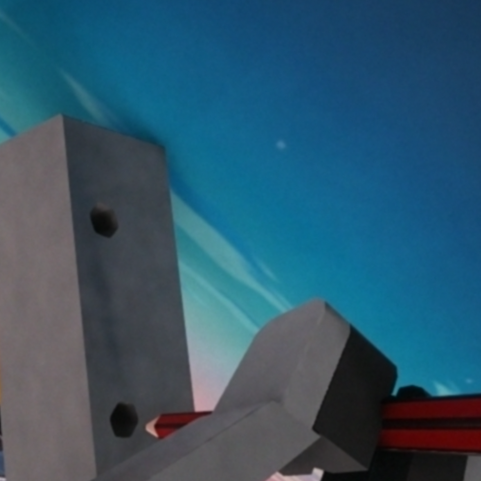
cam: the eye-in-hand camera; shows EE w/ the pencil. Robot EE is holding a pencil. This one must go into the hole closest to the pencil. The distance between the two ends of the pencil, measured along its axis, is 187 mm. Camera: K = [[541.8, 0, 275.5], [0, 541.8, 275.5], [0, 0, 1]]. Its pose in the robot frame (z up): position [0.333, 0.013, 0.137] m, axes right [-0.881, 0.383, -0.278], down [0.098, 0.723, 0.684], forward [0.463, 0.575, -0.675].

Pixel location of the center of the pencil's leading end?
(144, 427)
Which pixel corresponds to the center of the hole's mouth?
(124, 419)
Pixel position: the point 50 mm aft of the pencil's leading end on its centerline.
(216, 426)
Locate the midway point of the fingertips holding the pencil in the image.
(377, 371)
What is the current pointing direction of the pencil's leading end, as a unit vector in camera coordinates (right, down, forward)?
[-0.51, 0.23, 0.83]
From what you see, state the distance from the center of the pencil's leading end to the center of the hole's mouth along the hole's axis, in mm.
8 mm
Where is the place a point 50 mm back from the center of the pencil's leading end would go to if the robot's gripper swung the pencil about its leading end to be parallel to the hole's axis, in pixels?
(290, 422)
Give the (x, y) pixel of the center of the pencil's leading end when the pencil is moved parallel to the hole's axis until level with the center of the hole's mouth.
(124, 427)
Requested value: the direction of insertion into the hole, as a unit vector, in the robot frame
[1.00, 0.09, 0.00]
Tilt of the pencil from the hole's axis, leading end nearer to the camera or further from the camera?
further
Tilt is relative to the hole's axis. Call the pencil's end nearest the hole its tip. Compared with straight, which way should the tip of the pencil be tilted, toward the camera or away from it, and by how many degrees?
Toward the camera, 27°
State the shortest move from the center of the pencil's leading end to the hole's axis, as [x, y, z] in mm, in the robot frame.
[0.1, -1.4, -1.8]
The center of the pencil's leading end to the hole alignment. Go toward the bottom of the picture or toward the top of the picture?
up
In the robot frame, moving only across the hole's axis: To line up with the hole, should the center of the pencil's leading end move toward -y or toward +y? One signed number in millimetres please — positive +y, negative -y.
-1
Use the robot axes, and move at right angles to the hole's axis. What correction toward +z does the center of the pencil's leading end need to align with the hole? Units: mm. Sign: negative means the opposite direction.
-2
